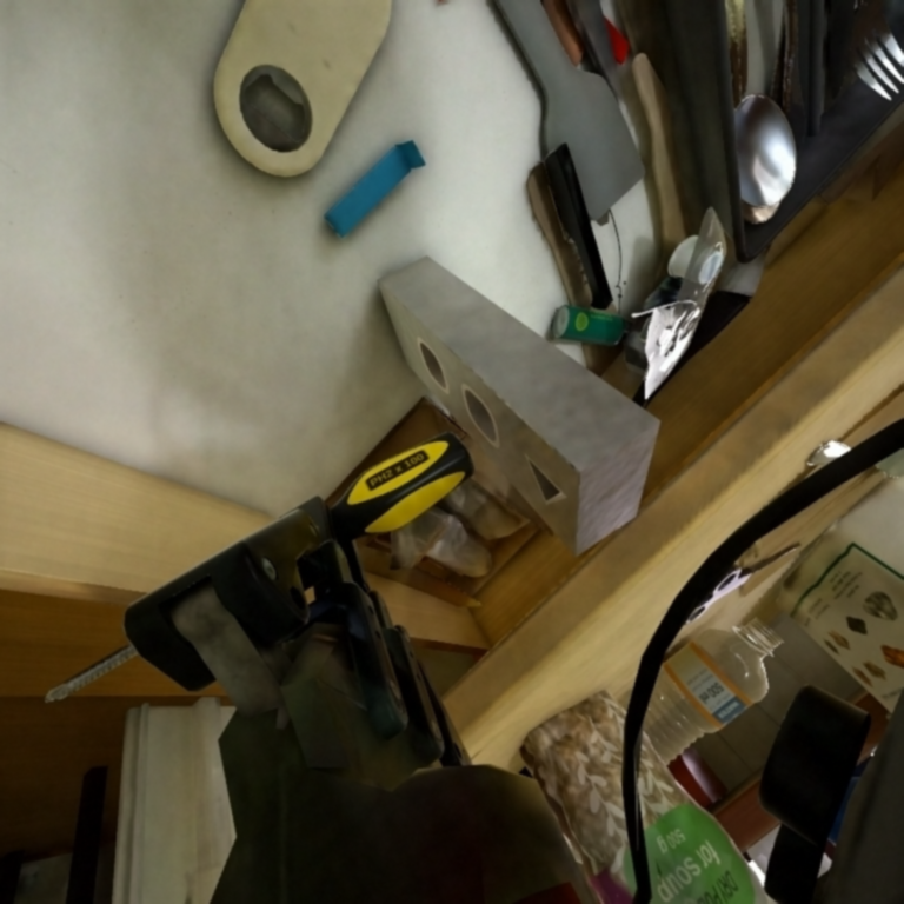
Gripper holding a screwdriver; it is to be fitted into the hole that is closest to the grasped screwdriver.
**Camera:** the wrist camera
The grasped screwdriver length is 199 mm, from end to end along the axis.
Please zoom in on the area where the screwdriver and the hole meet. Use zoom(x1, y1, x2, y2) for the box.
zoom(300, 270, 570, 540)
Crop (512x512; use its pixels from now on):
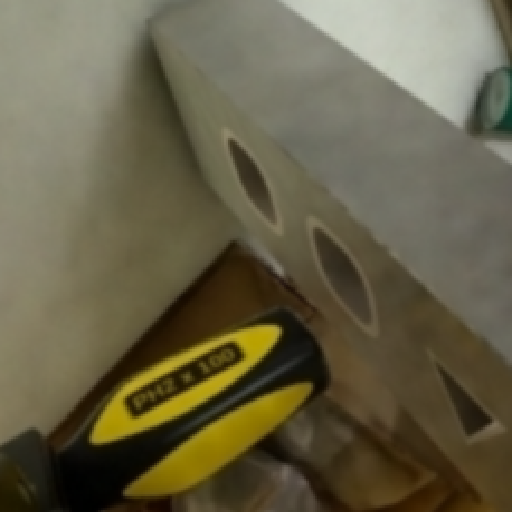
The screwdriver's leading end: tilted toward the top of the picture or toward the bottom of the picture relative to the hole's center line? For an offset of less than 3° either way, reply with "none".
none
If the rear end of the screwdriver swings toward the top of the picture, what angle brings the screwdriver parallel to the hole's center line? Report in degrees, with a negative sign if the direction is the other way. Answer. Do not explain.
0
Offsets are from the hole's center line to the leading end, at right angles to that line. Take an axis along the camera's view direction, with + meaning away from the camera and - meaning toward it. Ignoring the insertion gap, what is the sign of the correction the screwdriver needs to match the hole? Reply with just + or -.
+
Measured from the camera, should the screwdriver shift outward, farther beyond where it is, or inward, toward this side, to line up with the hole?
Outward
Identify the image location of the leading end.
(313, 341)
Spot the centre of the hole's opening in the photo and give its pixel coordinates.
(342, 277)
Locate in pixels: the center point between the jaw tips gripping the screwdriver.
(33, 491)
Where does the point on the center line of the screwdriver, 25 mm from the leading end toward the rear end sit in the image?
(228, 392)
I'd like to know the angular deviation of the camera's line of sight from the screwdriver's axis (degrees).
79
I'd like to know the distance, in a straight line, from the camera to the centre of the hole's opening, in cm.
21.2 cm
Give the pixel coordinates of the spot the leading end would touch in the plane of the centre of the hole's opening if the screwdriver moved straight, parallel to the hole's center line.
(370, 308)
